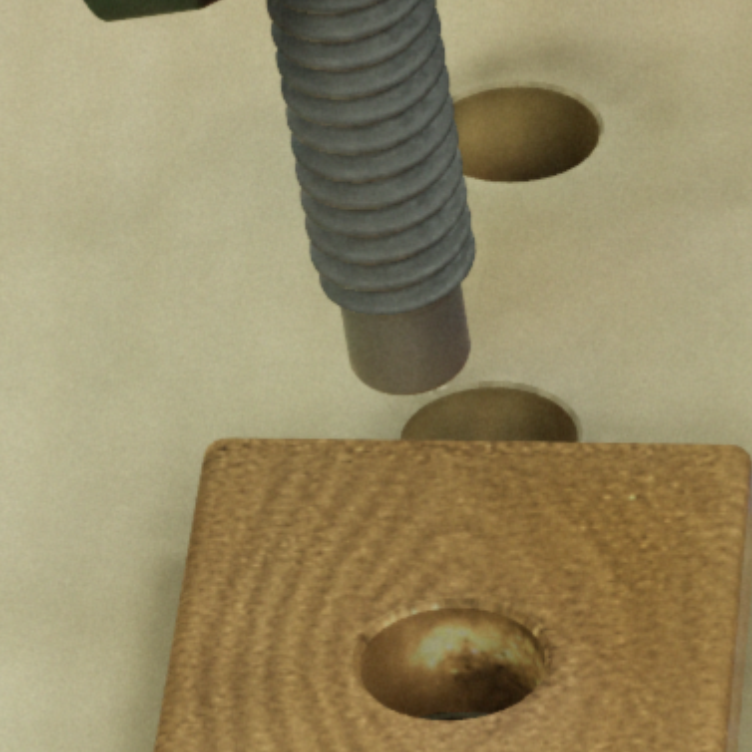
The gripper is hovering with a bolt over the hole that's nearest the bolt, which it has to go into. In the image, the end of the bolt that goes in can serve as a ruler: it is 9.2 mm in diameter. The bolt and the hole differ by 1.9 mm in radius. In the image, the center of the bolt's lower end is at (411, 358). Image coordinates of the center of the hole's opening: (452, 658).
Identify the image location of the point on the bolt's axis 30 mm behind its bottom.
(354, 21)
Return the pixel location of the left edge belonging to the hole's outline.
(358, 663)
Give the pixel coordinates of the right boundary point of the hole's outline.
(545, 653)
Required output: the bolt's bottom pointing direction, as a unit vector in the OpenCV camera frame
[0.16, 0.71, 0.69]
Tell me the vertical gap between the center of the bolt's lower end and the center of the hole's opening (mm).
25.7 mm
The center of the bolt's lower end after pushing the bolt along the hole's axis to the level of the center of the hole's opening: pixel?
(426, 652)
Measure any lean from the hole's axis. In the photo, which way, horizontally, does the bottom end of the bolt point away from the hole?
Right
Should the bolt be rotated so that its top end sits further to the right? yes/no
yes
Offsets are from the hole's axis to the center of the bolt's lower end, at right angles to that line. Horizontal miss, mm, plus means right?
-1.8 mm
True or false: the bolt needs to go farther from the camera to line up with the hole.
False
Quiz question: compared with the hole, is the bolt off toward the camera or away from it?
Away from it
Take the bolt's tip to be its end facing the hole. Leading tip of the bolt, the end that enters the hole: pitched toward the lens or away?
Away
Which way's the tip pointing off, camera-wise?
Away from the camera.
